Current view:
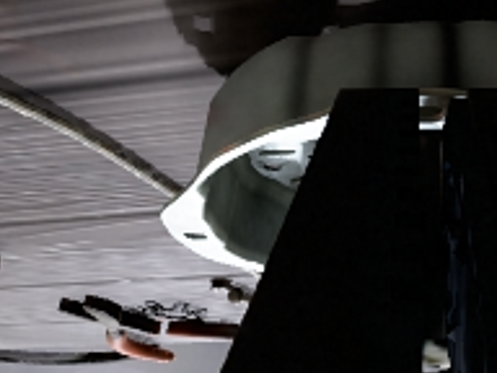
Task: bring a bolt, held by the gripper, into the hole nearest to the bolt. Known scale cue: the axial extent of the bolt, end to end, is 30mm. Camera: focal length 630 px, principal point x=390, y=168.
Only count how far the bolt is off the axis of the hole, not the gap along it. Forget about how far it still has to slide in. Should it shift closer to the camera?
Yes
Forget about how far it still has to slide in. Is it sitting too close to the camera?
No
